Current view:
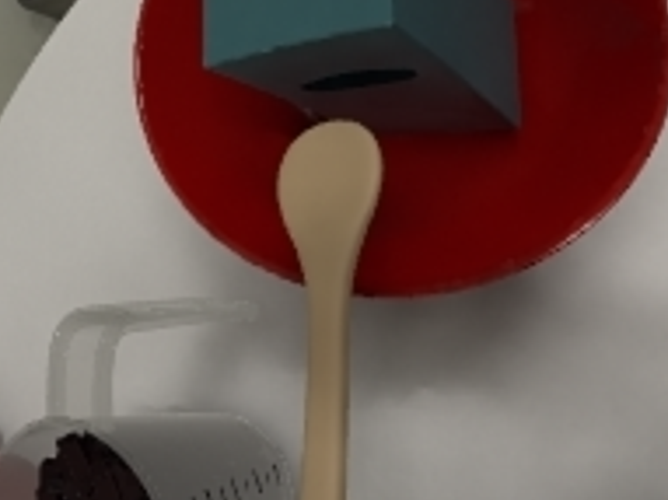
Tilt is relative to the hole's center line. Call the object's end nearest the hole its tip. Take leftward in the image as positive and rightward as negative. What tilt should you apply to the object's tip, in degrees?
-2°
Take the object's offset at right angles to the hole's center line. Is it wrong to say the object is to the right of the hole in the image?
Yes
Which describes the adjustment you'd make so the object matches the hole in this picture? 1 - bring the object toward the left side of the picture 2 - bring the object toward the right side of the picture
2
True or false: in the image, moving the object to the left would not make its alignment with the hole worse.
False
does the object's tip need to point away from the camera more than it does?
no
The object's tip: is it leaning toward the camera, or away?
away
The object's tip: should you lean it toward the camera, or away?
toward
